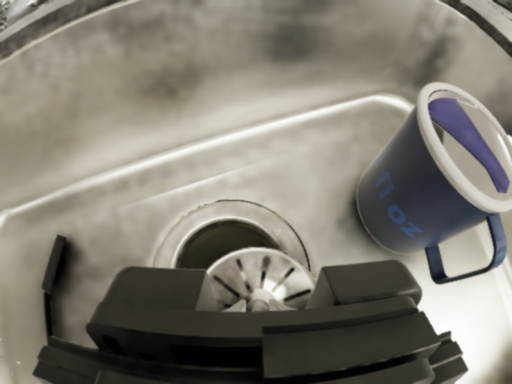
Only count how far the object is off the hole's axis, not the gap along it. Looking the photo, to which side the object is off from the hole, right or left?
Right
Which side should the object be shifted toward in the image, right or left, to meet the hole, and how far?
Left, 18.9 mm
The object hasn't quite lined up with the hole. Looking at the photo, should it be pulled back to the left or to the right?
It should be pulled back to the left.
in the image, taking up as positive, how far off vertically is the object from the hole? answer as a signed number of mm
-26.0 mm
